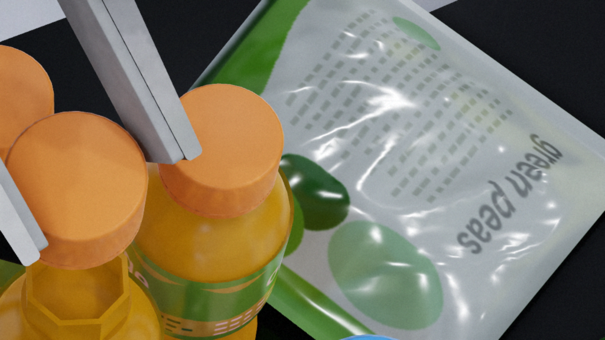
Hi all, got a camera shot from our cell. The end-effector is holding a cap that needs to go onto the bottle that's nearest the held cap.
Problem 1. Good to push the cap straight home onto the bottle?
No. Tilt the cap's upper end 3.0° away from the camera, pivoting on its lower end. Move the cap 2.0 mm right and 2.4 mm towards the camera. Then slide it straight on.
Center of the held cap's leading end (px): [73, 205]
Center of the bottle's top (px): [77, 277]
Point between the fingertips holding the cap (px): [98, 202]
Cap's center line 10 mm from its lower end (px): [74, 187]
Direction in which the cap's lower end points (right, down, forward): [-0.16, 0.41, 0.90]
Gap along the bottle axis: 35.9 mm
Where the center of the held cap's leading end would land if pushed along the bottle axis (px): [70, 268]
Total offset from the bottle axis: 3.2 mm
